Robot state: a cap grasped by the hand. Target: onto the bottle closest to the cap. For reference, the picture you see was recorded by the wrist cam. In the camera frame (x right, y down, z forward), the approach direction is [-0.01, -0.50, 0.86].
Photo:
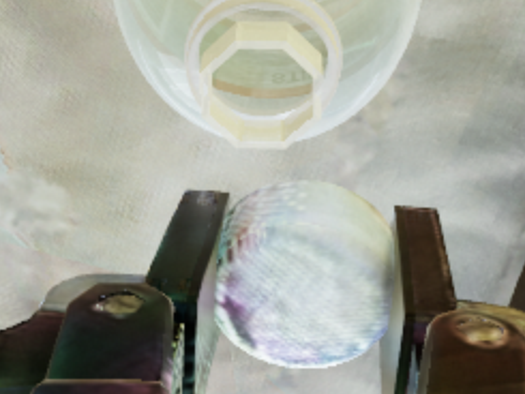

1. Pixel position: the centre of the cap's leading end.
(305, 255)
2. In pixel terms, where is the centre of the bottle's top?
(261, 96)
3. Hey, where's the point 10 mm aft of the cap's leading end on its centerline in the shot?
(301, 300)
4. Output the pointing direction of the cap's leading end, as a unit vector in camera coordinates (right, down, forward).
[0.06, -0.52, 0.85]
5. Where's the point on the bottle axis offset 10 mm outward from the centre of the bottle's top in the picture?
(259, 126)
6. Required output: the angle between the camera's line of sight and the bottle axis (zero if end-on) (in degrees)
28.0 degrees
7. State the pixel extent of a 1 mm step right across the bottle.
6.1
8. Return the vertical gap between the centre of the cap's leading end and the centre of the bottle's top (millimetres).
29.4 mm
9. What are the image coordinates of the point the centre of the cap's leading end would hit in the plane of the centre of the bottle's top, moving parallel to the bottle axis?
(304, 151)
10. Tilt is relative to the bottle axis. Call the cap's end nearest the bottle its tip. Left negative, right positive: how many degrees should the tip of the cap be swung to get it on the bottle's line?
-3.5°
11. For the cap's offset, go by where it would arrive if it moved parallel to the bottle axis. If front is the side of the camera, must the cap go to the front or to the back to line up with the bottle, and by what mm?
To the front, 10.5 mm.
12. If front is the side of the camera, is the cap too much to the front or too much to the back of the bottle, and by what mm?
Too much to the back, 10.5 mm.
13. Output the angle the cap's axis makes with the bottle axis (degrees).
3.8 degrees
